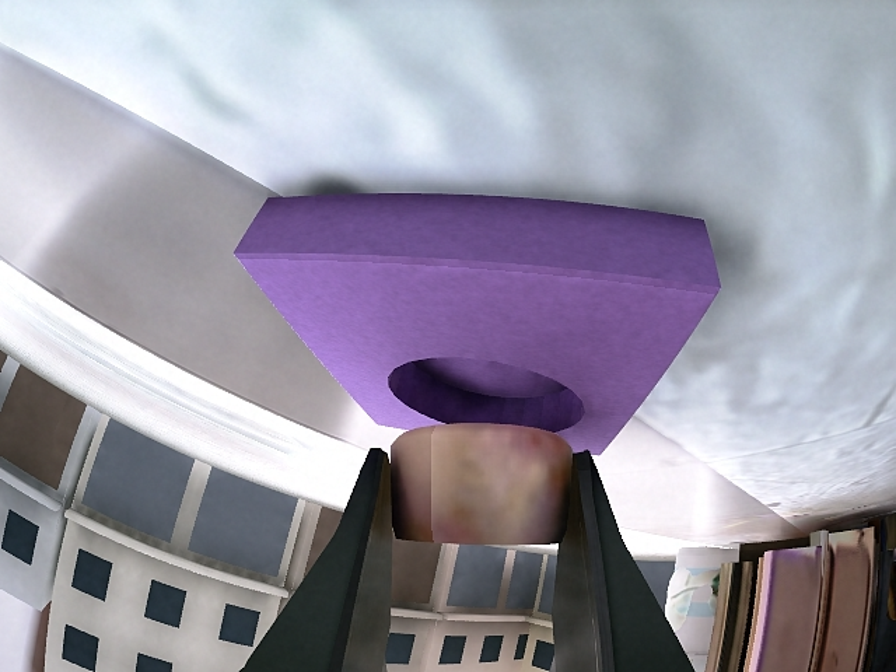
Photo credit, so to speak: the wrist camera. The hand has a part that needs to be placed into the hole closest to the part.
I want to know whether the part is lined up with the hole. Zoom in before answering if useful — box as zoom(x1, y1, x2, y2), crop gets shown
zoom(330, 230, 680, 580)
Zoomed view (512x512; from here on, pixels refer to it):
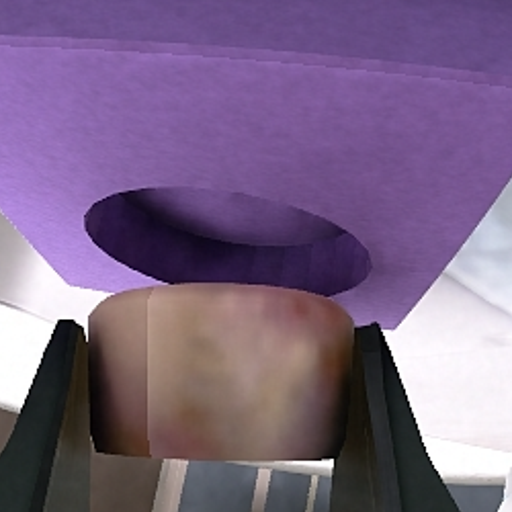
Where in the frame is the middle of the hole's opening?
[225, 255]
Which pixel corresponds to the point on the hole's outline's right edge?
[366, 278]
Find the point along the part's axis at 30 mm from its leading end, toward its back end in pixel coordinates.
[216, 459]
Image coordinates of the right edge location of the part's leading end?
[346, 318]
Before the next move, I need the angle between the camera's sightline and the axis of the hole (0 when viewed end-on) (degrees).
69.8 deg
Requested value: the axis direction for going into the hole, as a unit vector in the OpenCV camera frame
[0.20, -0.85, 0.48]
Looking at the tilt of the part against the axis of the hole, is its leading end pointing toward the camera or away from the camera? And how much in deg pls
Toward, 1.3 deg
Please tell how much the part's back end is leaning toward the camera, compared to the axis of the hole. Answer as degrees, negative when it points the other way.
-1.3
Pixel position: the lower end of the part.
[221, 317]
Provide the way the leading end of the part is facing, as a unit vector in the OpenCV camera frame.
[0.05, -0.88, 0.47]
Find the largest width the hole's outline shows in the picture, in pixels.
293 px
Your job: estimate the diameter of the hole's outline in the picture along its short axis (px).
106 px
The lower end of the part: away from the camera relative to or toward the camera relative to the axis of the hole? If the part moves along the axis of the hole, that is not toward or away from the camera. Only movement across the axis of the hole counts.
Away
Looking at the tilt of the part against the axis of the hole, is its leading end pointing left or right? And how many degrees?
Left, 8.3 deg
